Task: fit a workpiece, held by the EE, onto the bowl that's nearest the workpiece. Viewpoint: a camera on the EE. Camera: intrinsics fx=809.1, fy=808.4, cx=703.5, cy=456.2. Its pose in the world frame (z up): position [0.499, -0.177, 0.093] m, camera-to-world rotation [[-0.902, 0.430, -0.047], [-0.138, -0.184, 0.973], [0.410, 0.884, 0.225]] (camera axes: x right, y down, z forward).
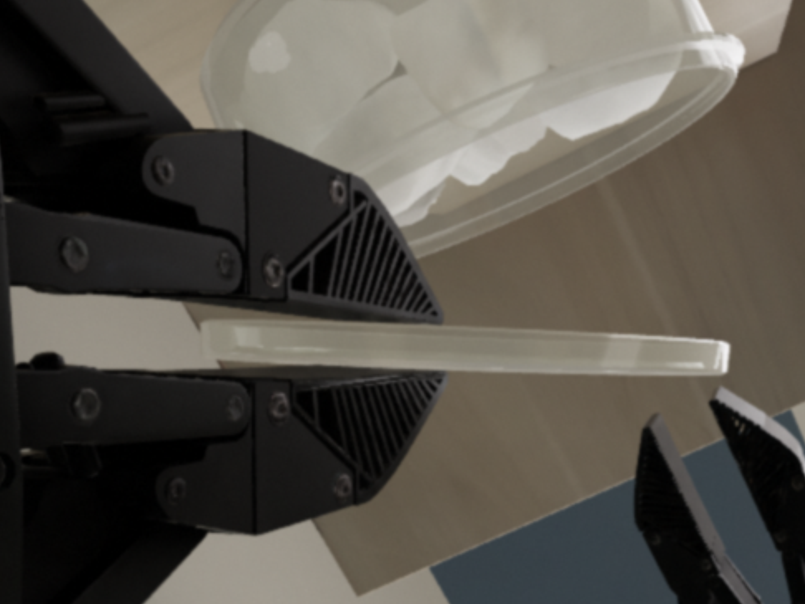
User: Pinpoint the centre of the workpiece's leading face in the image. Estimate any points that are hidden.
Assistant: (485, 334)

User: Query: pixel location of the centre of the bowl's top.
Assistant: (514, 185)

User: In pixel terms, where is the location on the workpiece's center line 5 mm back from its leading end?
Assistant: (485, 350)

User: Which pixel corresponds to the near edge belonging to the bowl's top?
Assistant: (506, 124)

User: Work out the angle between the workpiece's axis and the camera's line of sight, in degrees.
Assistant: 89

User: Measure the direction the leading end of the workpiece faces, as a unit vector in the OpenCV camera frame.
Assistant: [0.04, -0.99, -0.12]

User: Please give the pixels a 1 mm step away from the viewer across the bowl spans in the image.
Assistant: 0.6

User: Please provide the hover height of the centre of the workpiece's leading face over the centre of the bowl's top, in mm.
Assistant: 36

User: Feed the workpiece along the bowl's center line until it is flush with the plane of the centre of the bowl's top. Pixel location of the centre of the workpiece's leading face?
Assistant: (430, 227)

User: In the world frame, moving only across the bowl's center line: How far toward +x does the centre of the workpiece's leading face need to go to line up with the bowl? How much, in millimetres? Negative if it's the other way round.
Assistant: -29

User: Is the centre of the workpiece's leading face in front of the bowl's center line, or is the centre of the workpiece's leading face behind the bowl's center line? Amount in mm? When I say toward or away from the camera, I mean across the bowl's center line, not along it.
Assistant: Unclear from this view: probably between 2 mm behind and 15 mm behind. I'd look again from closer, or from another side.

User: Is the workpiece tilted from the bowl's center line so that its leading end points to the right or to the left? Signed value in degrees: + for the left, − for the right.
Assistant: -27

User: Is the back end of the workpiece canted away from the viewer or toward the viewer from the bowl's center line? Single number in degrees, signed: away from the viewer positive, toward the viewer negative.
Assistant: -2

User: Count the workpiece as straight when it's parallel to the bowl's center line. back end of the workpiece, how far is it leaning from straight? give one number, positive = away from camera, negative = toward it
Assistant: -2°

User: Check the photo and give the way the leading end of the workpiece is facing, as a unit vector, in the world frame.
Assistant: [-0.45, 0.06, -0.89]

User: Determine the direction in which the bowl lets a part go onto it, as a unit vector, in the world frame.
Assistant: [0.00, 0.00, -1.00]

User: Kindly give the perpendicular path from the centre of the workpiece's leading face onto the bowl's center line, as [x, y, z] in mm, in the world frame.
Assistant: [-29.0, -7.1, 0.0]

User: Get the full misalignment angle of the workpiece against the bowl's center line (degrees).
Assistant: 27
